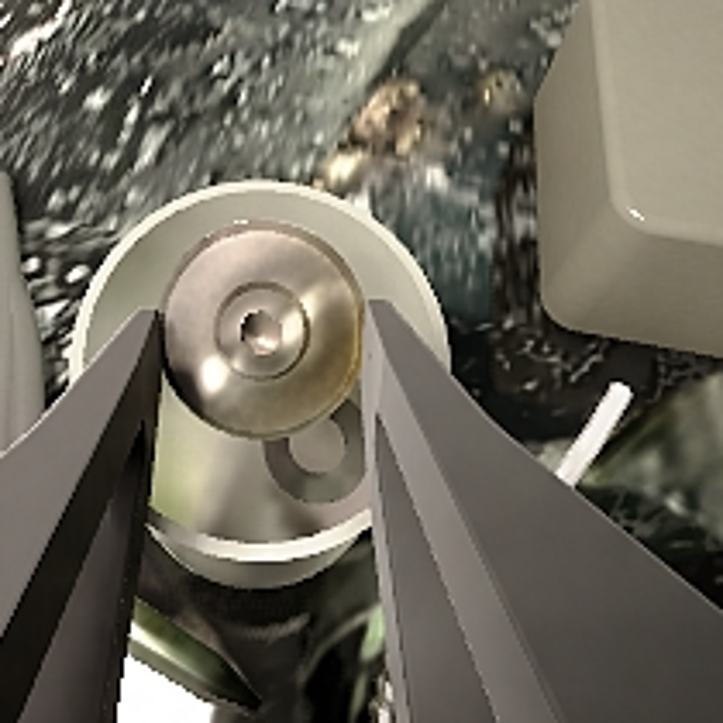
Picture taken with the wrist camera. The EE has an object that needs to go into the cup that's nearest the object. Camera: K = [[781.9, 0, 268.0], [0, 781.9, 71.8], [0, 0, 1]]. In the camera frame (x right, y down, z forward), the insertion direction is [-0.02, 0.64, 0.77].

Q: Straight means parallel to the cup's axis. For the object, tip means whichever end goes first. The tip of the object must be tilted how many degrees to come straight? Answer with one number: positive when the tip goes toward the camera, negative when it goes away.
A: +33.3°

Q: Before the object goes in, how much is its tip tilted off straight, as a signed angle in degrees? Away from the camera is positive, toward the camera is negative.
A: +33.3°

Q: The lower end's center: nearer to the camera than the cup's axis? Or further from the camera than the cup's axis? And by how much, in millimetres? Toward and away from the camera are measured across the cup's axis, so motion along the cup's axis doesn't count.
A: 0.5 mm nearer
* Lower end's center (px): [262, 322]
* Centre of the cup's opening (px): [261, 341]
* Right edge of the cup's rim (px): [437, 349]
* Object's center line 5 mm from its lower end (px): [261, 329]
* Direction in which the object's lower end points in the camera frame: [0.00, 0.12, 0.99]
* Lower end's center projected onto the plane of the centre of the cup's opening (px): [261, 344]
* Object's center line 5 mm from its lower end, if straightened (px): [262, 309]
